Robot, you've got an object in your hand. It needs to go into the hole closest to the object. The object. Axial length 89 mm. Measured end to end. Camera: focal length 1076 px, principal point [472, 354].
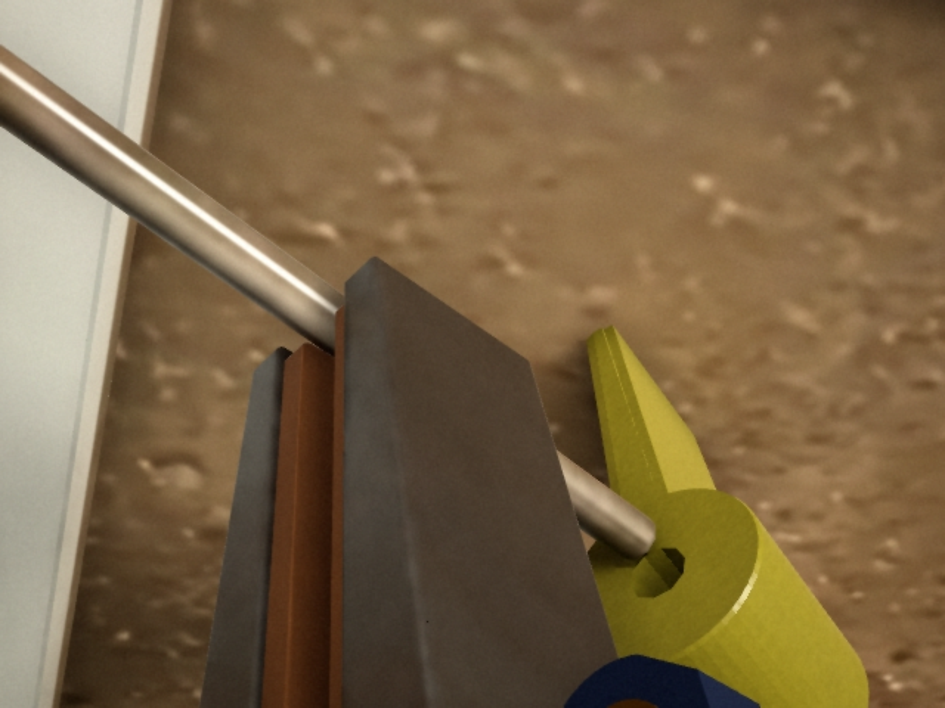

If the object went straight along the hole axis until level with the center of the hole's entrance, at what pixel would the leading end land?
[644, 547]

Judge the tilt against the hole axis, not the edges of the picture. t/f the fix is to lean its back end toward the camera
false

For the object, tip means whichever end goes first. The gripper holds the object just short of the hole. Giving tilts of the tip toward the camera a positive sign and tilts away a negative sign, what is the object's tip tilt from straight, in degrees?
-2°

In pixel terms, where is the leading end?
[639, 540]

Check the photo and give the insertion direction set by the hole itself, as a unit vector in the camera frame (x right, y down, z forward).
[0.58, 0.71, 0.41]

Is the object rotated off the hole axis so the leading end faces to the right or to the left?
Right

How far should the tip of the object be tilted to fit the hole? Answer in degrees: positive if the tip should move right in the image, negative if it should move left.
-12°

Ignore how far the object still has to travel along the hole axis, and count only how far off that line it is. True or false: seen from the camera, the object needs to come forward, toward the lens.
True

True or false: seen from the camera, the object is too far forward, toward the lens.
False

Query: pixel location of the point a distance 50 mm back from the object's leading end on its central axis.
[305, 303]

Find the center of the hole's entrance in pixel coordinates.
[657, 572]
